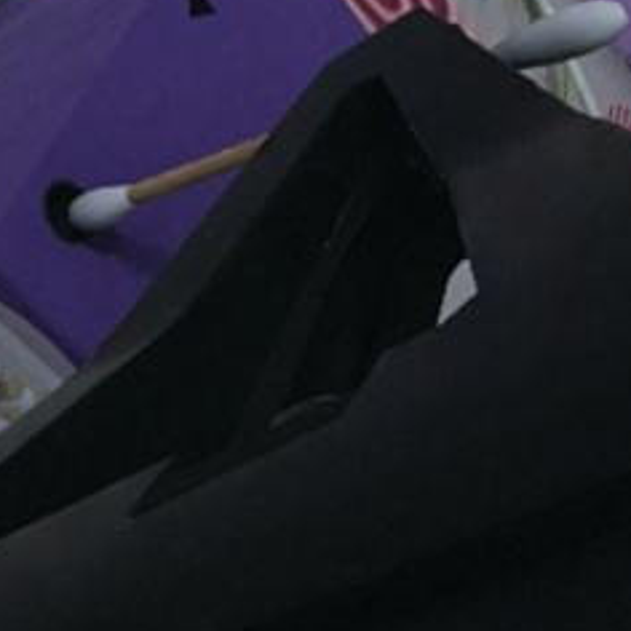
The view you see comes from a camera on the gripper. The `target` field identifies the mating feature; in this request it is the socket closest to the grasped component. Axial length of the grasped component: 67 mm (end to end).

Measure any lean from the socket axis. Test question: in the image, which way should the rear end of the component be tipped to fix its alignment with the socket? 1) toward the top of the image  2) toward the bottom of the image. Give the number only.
1
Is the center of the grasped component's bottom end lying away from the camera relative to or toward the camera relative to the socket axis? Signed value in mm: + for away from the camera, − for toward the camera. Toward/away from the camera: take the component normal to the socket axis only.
-0.3
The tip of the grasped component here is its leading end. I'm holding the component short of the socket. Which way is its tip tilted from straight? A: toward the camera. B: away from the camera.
B
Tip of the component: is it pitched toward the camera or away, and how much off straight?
Away, 5.1°
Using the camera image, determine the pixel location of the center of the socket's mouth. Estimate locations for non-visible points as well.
(70, 212)
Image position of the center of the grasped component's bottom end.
(74, 218)
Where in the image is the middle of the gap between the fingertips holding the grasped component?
(416, 94)
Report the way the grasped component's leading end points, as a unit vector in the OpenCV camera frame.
[-0.77, 0.27, 0.58]
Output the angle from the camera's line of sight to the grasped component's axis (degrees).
41.3 degrees
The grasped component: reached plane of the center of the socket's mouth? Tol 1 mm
yes
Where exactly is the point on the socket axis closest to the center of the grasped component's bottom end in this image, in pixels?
(73, 211)
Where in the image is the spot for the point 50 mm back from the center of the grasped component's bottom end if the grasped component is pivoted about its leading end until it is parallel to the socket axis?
(465, 51)
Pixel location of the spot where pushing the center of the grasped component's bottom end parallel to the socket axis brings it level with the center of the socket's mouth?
(70, 219)
